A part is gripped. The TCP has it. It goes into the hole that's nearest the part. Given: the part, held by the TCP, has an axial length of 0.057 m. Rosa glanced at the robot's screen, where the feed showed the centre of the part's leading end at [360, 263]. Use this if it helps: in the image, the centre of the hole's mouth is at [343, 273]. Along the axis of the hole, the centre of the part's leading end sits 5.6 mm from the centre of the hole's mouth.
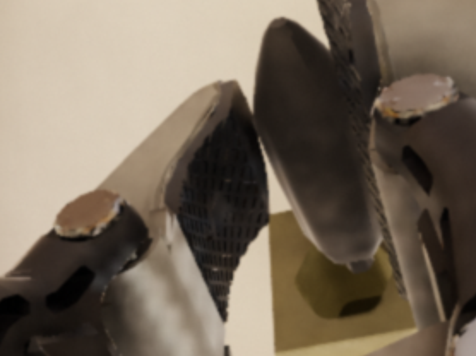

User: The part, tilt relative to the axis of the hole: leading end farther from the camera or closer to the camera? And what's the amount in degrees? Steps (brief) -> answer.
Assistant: If it were straight, the part would be seen about 32° from end-on
It's seen about 43° from end-on
Its rear end leans 43 - 32 = 11° farther from the camera, so its leading end points closer to the camera
Answer: Closer, 11°
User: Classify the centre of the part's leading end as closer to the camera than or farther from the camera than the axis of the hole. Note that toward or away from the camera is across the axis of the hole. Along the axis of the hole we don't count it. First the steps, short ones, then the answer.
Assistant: Leading end at [360, 263], hole at [343, 273]
Gap along the axis ≈ 5.6 mm
Pushed straight in, it lands at [365, 276]
Its miss has a component of 11.5 px closer to the camera
Scale that way ≈ 4.17 px/mm
Offset = 11.5 / 4.17 = 2.8 mm
Answer: Closer
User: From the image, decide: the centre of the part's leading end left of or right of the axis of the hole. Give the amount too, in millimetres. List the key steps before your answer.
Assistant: Leading end at [360, 263], hole at [343, 273]
Gap along the axis ≈ 5.6 mm
Pushed straight in, it lands at [365, 276]
Its miss has a component of 19.7 px right
Scale that way ≈ 4.79 px/mm
Offset = 19.7 / 4.79 = 4.1 mm
Answer: Right, 4.1 mm
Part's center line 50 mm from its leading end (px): [290, 59]
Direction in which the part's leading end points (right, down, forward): [0.30, 0.74, 0.60]
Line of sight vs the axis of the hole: 32°
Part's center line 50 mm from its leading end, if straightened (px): [291, 101]
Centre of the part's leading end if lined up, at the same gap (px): [337, 260]
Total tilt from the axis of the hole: 12°
